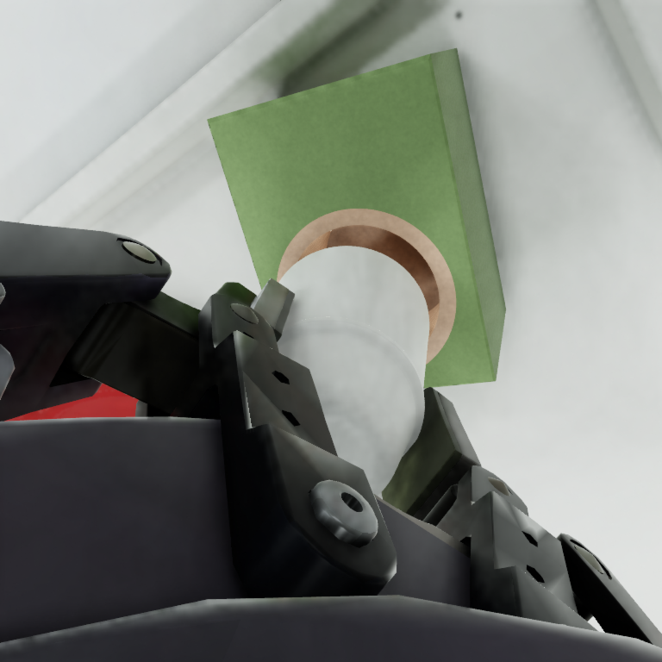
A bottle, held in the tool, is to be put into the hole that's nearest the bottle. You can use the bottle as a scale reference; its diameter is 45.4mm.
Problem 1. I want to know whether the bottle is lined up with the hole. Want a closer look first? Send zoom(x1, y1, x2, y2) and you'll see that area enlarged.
zoom(150, 20, 540, 410)
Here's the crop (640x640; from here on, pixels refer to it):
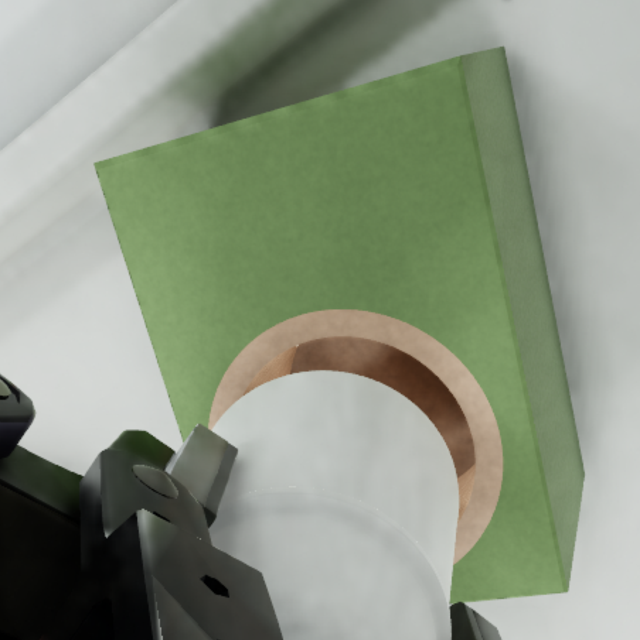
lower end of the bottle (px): (325, 498)
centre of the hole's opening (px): (349, 458)
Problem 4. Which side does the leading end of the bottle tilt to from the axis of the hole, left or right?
left
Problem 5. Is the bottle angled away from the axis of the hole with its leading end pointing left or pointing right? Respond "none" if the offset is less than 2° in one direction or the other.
left
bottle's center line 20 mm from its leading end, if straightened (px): (291, 548)
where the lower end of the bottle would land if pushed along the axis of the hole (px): (350, 461)
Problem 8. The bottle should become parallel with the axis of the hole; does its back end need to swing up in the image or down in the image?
down
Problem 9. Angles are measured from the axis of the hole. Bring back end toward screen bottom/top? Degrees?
Toward screen bottom, 3°
